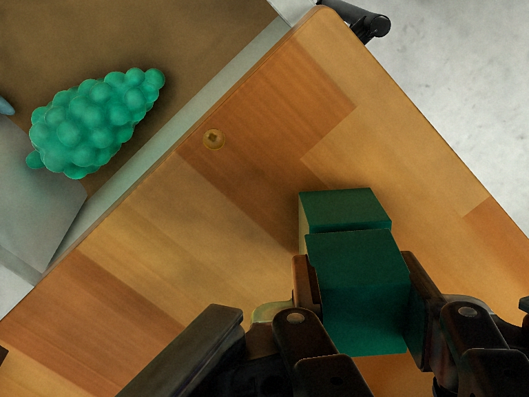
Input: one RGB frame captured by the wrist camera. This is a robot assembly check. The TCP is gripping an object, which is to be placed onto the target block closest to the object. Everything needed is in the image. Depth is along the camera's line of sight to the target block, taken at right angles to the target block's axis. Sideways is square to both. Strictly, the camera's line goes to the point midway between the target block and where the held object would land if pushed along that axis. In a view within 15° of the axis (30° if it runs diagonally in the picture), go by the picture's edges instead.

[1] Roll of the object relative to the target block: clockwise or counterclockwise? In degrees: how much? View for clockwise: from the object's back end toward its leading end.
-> counterclockwise, 2°
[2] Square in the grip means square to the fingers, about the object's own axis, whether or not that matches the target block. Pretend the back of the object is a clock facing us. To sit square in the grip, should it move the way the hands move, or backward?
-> It should move the way the hands move, 2°.
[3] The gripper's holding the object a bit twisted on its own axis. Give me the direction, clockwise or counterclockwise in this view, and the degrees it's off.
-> Counterclockwise, 2°
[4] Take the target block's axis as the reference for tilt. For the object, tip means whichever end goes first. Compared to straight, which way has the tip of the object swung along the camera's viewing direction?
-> Toward the camera
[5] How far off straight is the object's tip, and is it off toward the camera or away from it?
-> 3°, toward the camera
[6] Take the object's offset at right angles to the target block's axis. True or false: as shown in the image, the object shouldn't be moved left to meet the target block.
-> True
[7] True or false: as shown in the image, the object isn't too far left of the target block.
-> False
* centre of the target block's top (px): (349, 259)
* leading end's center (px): (345, 264)
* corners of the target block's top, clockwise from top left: (309, 225), (392, 220), (386, 289), (308, 294)
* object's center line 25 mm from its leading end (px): (360, 313)
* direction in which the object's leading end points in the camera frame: [-0.04, -0.49, 0.87]
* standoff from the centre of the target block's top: 3.6 mm
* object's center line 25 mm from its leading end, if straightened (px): (363, 309)
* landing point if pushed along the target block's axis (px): (343, 259)
